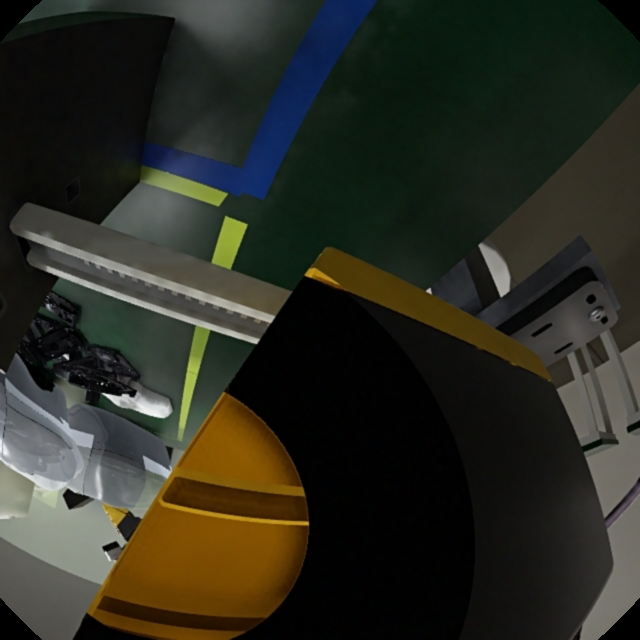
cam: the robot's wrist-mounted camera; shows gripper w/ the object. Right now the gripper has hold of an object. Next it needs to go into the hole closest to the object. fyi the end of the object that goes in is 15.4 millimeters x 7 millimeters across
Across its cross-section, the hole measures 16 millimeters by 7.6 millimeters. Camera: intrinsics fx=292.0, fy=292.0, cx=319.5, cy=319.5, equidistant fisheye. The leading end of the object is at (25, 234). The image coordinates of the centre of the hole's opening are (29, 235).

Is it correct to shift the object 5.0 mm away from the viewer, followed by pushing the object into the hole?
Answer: Not yet. Twist the object 8 degrees clockwise, as seen from its rear end. Then make that move, and slide it straight in.

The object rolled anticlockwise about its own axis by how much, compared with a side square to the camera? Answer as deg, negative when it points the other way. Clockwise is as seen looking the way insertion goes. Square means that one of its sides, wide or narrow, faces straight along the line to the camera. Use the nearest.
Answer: -28

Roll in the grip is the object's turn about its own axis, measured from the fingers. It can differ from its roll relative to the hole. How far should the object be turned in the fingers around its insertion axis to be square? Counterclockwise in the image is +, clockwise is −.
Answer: -10°

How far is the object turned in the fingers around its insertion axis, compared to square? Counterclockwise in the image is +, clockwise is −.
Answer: 10°

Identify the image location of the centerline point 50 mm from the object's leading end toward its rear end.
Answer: (224, 303)

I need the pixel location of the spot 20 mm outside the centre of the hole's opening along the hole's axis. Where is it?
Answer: (89, 258)

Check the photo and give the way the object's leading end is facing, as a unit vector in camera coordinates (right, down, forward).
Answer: [-0.89, -0.30, -0.35]

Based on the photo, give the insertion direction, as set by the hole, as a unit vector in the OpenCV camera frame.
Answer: [-0.89, -0.32, -0.33]

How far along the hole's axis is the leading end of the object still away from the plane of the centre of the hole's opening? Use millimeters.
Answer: 2.8 mm

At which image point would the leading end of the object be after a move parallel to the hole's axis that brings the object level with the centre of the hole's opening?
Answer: (18, 231)
